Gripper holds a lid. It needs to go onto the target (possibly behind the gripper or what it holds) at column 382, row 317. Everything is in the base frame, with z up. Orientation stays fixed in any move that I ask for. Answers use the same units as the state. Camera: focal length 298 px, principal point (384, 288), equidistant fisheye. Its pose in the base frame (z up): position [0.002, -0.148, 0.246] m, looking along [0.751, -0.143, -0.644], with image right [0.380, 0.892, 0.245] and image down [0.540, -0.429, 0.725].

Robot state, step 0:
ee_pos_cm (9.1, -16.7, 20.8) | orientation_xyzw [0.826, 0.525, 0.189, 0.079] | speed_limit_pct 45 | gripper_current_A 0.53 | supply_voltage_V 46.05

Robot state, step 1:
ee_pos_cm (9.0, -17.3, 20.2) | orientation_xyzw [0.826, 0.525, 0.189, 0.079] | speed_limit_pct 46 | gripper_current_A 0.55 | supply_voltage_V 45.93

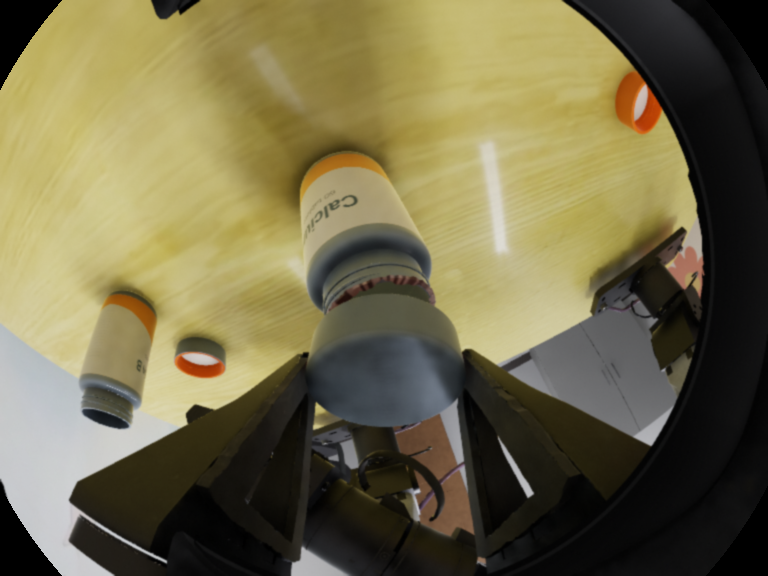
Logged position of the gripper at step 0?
(9.1, -16.7, 20.8)
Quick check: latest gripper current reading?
0.55 A
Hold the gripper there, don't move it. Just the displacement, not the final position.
(0.0, 0.0, 0.0)
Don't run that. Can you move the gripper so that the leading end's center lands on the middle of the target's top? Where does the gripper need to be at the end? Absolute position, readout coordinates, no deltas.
(8.6, -16.9, 19.1)
